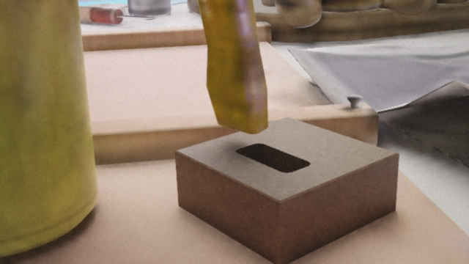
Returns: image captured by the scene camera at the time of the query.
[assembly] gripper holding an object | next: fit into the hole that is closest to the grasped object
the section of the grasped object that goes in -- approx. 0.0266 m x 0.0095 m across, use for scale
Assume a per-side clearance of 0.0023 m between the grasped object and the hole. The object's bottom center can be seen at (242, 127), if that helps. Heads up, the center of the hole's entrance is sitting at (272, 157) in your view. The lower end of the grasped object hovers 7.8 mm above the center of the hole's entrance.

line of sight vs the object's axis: 64°
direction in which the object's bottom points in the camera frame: [0.16, 0.88, 0.44]
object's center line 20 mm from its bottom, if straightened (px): (241, 79)
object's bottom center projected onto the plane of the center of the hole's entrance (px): (243, 145)
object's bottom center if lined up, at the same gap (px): (271, 138)

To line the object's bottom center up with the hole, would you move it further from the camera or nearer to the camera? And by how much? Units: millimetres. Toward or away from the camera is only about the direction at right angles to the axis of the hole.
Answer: 13.0 mm nearer

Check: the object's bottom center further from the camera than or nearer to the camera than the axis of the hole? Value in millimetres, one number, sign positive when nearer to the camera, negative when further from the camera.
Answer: -13.0

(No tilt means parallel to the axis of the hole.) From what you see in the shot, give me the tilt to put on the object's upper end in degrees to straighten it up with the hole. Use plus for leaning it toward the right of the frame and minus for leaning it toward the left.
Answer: 8°

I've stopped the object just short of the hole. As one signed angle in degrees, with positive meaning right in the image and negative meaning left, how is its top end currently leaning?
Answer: -8°

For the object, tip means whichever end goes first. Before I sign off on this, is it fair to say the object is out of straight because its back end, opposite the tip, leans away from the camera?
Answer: No

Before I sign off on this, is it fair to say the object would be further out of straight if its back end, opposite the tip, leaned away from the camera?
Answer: No

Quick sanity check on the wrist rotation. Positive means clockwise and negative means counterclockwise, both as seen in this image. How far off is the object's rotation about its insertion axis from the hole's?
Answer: -7°

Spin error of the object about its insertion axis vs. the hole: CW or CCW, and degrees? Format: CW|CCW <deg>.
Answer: CCW 7
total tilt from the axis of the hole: 10°
